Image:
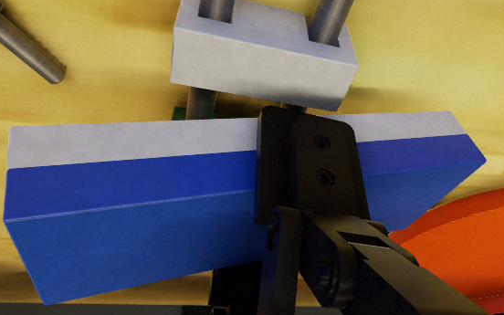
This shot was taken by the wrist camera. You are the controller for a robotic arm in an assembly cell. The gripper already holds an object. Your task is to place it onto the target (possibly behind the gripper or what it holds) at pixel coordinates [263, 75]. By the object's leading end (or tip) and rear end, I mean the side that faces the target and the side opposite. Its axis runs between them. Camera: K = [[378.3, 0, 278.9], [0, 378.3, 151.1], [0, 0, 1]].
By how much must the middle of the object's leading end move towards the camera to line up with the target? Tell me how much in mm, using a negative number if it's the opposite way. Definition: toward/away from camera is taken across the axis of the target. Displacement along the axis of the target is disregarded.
18.0
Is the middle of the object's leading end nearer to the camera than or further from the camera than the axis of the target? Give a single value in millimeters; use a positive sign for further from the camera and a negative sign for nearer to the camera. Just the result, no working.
18.0
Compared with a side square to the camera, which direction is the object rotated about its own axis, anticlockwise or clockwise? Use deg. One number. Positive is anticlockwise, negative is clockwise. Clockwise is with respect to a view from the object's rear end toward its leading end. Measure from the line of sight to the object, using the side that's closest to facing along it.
-27
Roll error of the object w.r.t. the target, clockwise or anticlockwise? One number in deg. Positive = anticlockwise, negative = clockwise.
-4
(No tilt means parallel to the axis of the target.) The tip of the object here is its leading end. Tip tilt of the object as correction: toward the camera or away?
As correction, the tip should be tilted 8° away from the camera.
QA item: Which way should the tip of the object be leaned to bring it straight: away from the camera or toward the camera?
The tip should be leaned 8° away from the camera.
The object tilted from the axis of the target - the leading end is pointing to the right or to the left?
left
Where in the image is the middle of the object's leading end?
[264, 164]
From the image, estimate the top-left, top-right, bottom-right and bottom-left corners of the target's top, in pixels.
[171, 28], [360, 63], [337, 112], [169, 85]
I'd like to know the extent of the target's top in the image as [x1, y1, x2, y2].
[169, 28, 360, 112]
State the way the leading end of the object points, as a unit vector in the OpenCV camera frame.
[-0.32, -0.79, 0.52]
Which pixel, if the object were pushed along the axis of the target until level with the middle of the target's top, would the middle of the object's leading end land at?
[263, 106]
